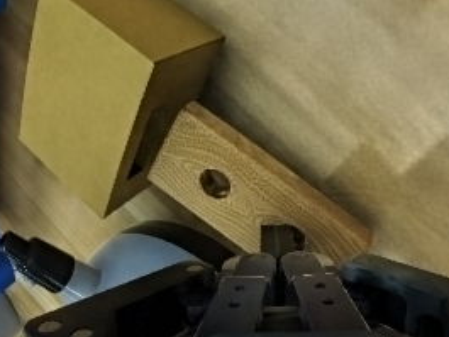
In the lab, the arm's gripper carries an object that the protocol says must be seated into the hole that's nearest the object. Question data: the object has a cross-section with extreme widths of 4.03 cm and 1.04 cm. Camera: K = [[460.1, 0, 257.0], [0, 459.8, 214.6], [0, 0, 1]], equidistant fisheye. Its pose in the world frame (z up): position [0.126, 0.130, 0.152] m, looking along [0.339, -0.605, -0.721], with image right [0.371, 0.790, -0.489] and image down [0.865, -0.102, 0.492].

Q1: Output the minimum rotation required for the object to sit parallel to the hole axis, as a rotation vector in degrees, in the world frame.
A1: [5, -7, 2]
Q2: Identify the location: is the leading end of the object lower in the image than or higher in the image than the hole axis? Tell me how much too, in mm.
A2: Higher, 6.2 mm
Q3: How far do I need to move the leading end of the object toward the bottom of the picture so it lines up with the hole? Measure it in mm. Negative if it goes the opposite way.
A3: 6.2
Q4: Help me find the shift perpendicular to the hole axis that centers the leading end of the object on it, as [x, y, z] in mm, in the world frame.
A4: [2.2, -3.1, 5.0]
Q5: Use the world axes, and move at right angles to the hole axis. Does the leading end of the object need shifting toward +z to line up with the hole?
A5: Yes
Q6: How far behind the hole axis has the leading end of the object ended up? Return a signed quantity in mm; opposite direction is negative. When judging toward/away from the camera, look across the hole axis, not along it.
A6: 0.9
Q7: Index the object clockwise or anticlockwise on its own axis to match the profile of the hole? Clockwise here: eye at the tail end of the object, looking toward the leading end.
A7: Anticlockwise
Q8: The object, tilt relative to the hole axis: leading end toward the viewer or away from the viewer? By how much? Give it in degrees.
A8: Toward, 7°
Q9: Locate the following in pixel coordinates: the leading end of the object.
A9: (167, 140)
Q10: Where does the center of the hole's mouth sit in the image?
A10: (147, 142)
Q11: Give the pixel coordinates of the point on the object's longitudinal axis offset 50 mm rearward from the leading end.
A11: (267, 212)
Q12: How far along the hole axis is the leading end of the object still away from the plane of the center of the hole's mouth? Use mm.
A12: 5.9 mm
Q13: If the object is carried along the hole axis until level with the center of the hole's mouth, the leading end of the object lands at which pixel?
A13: (157, 131)
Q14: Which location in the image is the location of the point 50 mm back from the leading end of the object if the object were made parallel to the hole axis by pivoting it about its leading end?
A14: (261, 219)
